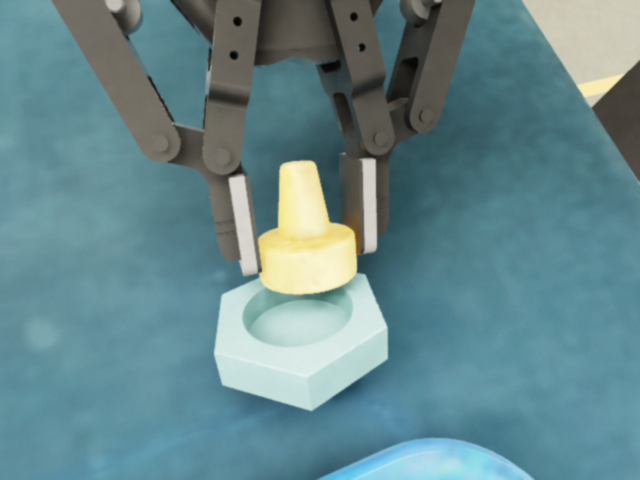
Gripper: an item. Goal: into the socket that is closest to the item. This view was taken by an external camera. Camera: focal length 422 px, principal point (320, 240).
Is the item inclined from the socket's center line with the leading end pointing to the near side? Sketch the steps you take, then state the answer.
Leading end at (308, 275)
30 mm back along its center line: (301, 202)
If it were straight, that would be at (301, 206)
The difference has a component of 5.7 px to the far side
At about 1.04 px/mm, that's 5.7 / 1.04 = 5.5 mm
Its back end leans asin(5.5 / 30) = 11° that way, so its leading end points to the near side
Answer: yes
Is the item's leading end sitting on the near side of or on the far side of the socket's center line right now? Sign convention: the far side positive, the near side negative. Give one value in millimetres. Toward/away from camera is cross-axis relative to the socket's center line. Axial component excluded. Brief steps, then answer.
Leading end at (308, 275), socket at (297, 308)
Gap along the axis ≈ 5.3 mm
Pushed straight in, it lands at (310, 286)
Its miss has a component of 20.7 px to the far side
Scale that way ≈ 1.48 px/mm
Offset = 20.7 / 1.48 = 14.0 mm
Answer: 14.0
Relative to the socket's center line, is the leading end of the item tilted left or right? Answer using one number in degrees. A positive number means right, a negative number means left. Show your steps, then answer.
Leading end at (308, 275)
30 mm back along its center line: (301, 202)
If it were straight, that would be at (301, 206)
The difference has a component of 1.1 px right
At about 2.67 px/mm, that's 1.1 / 2.67 = 0.4 mm
Its back end leans asin(0.4 / 30) = 1° that way, so its leading end points left
Answer: -1
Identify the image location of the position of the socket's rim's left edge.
(242, 315)
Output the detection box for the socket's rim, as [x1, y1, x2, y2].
[242, 277, 352, 346]
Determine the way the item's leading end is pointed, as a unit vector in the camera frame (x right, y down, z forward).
[0.09, 0.95, 0.30]
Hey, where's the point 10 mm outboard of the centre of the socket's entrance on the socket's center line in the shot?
(294, 286)
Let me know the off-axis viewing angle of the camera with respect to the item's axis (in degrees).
68
